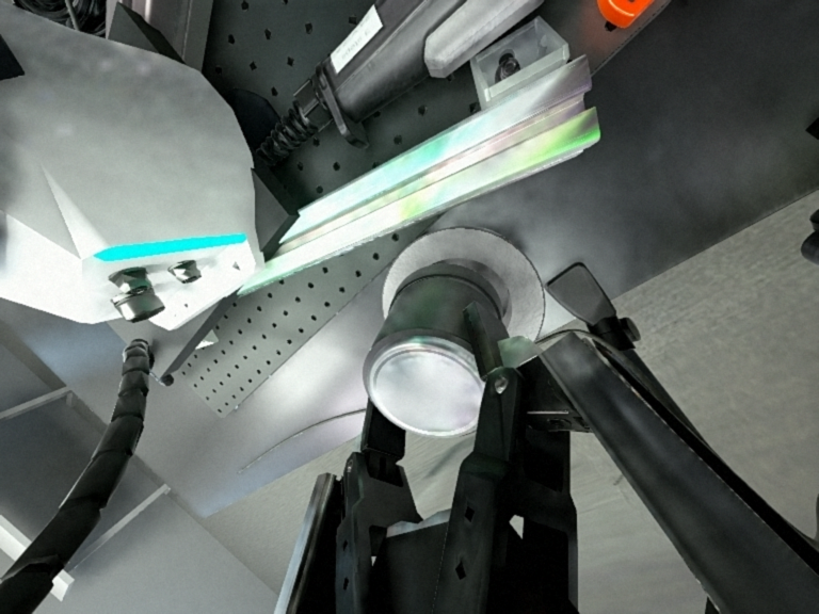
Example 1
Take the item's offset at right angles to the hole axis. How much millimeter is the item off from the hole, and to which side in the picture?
6.3 mm to the left
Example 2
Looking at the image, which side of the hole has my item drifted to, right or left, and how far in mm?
Left, 6.3 mm
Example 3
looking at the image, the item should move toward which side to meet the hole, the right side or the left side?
the right side
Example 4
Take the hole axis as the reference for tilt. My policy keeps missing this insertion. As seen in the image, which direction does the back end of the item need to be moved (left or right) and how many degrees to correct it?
Left, 4 degrees
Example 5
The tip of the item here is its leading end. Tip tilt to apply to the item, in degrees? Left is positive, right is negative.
-4°
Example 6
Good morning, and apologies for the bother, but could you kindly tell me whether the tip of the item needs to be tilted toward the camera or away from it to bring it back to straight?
Away
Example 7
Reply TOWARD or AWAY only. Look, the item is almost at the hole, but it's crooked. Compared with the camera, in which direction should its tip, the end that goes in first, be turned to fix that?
AWAY
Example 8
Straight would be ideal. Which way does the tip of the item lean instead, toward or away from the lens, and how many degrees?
Toward the lens, 6°
